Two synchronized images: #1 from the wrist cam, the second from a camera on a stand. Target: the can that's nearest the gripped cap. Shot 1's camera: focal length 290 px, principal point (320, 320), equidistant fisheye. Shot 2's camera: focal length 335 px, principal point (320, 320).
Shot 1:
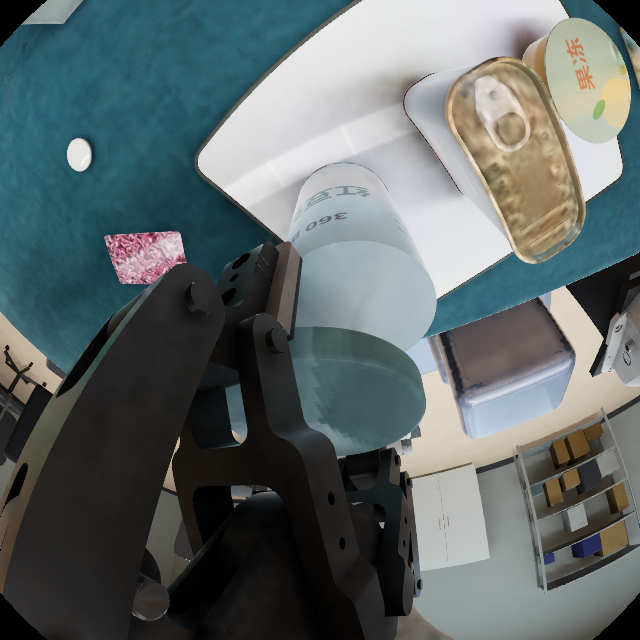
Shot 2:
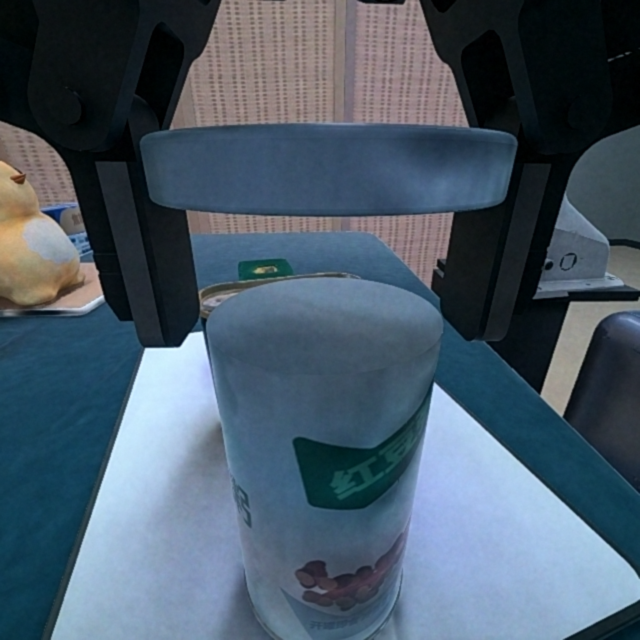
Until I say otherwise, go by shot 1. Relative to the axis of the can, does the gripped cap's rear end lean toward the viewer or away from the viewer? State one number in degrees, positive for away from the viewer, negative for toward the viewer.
+1
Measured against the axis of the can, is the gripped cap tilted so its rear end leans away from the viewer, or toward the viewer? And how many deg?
away, 1°
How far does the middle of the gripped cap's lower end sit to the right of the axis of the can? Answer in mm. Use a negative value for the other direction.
-12.9
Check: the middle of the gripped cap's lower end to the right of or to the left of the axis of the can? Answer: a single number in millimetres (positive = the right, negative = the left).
-12.9
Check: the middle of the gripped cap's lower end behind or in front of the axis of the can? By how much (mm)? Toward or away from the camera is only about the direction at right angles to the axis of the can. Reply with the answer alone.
behind, 5.9 mm
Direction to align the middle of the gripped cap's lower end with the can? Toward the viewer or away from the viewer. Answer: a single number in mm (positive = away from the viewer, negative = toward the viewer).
-5.9
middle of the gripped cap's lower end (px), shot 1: (319, 396)
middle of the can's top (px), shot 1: (354, 315)
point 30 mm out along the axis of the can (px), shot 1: (359, 379)
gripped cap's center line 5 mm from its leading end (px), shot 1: (319, 409)
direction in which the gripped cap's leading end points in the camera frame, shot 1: [0.03, -0.69, 0.72]
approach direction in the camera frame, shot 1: [0.03, -0.68, 0.73]
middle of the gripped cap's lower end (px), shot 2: (326, 195)
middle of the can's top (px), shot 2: (324, 311)
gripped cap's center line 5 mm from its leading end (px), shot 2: (326, 168)
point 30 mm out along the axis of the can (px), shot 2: (323, 200)
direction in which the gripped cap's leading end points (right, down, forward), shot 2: [0.00, 0.91, 0.42]
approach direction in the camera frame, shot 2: [0.01, 0.91, 0.41]
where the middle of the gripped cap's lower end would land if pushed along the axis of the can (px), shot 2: (326, 333)
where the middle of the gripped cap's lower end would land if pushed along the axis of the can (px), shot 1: (322, 327)
